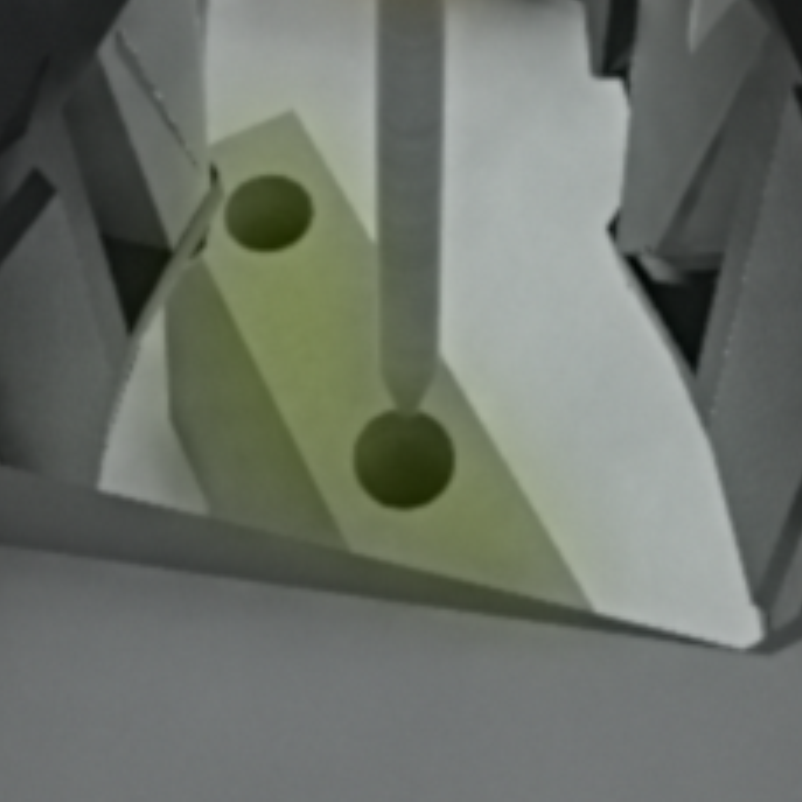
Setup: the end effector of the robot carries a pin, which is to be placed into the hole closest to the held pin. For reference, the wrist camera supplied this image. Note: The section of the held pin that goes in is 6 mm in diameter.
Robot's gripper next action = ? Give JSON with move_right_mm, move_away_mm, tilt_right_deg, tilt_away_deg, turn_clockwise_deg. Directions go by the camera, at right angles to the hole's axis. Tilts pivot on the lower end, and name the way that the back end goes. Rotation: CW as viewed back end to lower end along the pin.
{"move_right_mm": -0.1, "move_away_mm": 3.7, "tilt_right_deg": 1, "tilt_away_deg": -1, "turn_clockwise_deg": 0}
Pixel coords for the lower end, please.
(407, 409)
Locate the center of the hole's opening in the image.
(404, 458)
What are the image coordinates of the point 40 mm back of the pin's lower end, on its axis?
(410, 99)
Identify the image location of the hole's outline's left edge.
(352, 455)
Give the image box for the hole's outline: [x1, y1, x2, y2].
[352, 408, 455, 510]
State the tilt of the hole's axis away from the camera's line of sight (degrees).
33°
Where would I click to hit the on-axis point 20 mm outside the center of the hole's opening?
(408, 324)
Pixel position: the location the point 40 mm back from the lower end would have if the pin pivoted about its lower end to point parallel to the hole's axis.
(417, 106)
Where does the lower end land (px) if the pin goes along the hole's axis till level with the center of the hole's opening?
(404, 495)
